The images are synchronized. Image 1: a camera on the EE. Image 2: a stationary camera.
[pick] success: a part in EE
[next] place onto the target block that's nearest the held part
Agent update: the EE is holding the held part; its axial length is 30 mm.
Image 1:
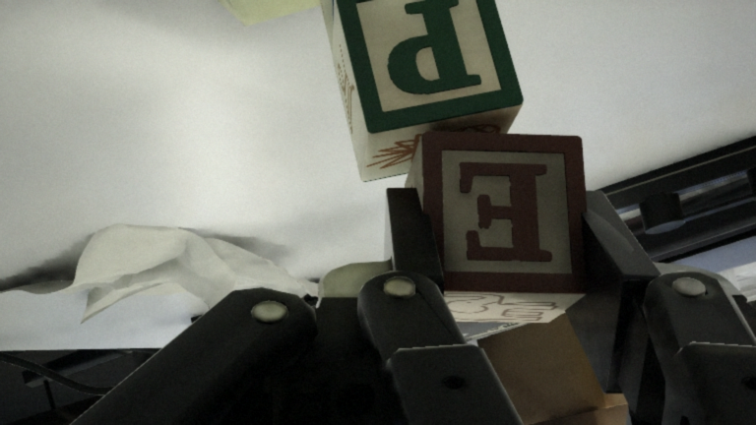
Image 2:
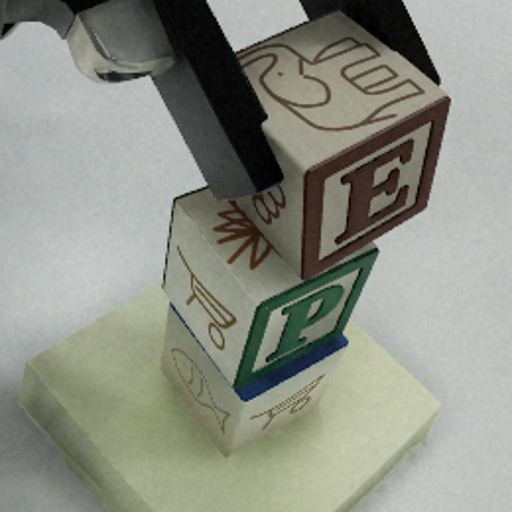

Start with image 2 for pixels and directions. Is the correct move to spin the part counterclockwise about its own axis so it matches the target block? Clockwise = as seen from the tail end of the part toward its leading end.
yes
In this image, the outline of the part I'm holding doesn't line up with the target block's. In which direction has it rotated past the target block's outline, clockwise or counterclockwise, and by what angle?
Clockwise, 2°.
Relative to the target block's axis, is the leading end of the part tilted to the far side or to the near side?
far side
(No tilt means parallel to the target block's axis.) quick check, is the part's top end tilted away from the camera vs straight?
no
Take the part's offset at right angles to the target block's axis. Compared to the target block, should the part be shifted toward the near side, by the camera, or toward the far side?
Toward the near side, 6 mm.
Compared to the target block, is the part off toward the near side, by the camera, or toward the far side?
Toward the far side, 6 mm.
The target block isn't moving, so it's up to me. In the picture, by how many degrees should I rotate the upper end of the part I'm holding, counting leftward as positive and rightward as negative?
-9°
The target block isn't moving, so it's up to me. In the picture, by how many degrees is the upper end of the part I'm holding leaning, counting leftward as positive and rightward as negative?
9°
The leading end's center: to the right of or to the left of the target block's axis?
right
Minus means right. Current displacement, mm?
-6 mm
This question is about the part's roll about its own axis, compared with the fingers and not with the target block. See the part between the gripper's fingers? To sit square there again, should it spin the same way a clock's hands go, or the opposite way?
It should spin the opposite way to a clock's hands, by 2°.
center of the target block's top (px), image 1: (437, 146)
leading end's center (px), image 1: (486, 160)
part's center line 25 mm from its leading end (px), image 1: (491, 285)
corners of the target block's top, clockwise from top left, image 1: (367, 133), (526, 102), (496, 156), (360, 184)
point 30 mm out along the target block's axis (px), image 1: (476, 293)
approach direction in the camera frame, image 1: [-0.22, -0.94, 0.25]
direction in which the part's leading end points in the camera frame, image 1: [0.00, -0.96, 0.30]
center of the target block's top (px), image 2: (277, 222)
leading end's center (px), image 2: (320, 193)
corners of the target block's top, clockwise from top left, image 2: (171, 197), (291, 153), (382, 248), (259, 308)
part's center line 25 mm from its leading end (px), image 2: (325, 99)
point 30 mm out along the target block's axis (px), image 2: (311, 99)
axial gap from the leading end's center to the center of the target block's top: 5 mm
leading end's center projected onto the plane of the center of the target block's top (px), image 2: (315, 210)
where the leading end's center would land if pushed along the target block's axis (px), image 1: (480, 138)
